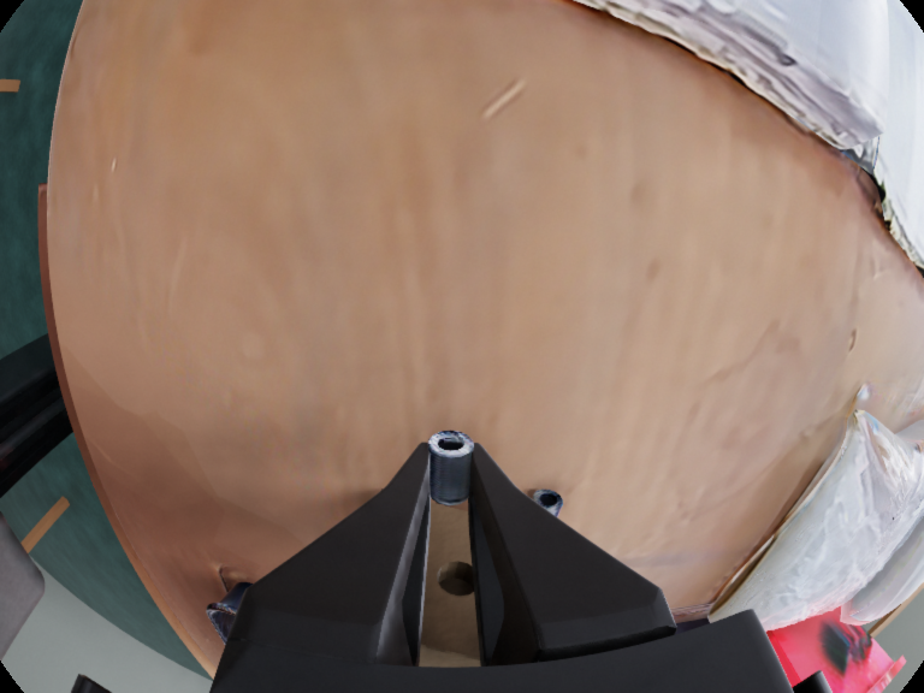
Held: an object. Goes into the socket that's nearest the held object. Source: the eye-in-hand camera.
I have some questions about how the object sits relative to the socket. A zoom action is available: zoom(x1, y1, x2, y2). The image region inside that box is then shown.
zoom(320, 420, 580, 680)
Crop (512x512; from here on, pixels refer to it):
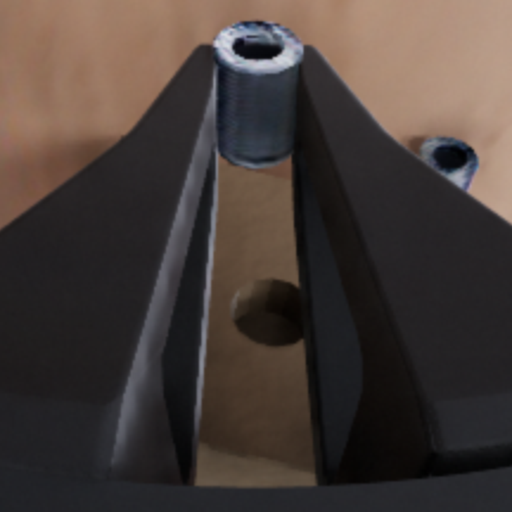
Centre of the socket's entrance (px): x=273, y=311
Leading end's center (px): x=255, y=141
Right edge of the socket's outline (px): x=316, y=319
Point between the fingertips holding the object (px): x=255, y=75
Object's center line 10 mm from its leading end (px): x=256, y=91
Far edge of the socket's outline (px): x=279, y=279
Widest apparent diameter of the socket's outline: 87 px
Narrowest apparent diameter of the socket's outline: 66 px
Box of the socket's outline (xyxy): [230, 278, 315, 346]
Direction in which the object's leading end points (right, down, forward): [-0.03, 0.93, 0.36]
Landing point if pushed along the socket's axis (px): x=232, y=266
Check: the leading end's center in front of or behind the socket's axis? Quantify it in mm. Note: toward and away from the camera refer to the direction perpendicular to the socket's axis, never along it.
8.2 mm behind
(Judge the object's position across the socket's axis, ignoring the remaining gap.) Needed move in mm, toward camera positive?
8.2 mm
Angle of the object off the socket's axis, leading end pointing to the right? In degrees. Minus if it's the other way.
6
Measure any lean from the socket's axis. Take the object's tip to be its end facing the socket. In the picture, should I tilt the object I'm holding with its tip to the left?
Yes
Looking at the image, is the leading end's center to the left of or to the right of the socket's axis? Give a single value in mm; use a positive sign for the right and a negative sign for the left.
-8.6
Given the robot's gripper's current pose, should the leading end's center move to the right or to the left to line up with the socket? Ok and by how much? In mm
8.6 mm right
